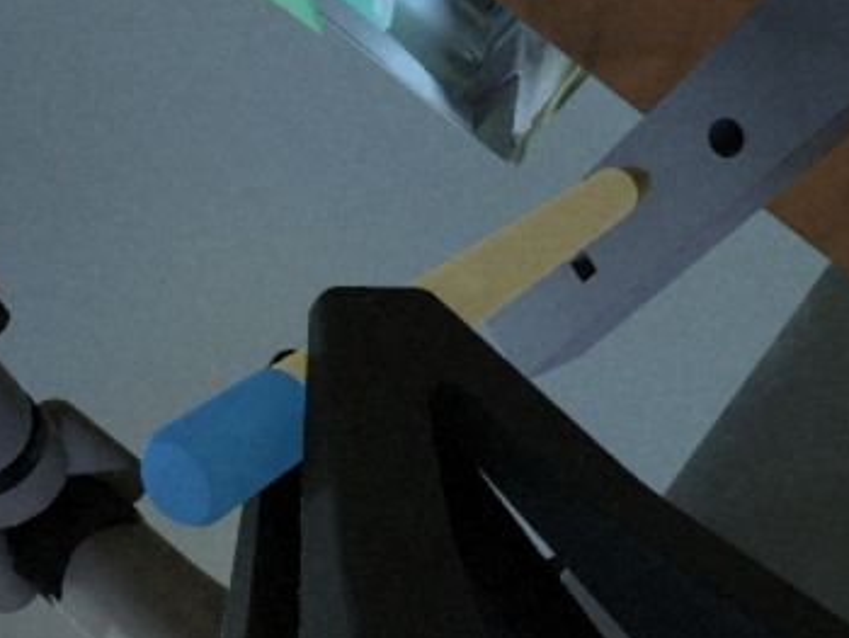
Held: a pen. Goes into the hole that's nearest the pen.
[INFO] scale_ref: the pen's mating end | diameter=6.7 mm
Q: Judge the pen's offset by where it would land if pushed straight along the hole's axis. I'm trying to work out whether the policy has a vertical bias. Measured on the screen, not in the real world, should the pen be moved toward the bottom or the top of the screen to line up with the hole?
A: Top

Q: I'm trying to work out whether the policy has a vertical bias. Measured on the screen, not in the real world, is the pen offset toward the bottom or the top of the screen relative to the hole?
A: Bottom

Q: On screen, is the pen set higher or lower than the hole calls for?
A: lower

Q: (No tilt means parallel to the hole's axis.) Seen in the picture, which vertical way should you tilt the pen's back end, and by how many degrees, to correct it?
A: Up, 8°

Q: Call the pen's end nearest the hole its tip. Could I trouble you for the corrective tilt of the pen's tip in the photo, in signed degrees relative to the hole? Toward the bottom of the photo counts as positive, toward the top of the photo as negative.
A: +8°

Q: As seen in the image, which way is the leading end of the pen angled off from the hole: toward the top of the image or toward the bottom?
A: top

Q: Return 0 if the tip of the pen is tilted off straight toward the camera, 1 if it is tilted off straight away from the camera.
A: 1

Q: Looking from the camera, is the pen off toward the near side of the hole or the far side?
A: Far side

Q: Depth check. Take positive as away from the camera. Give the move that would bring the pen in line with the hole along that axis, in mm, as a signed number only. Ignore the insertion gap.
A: -1.5
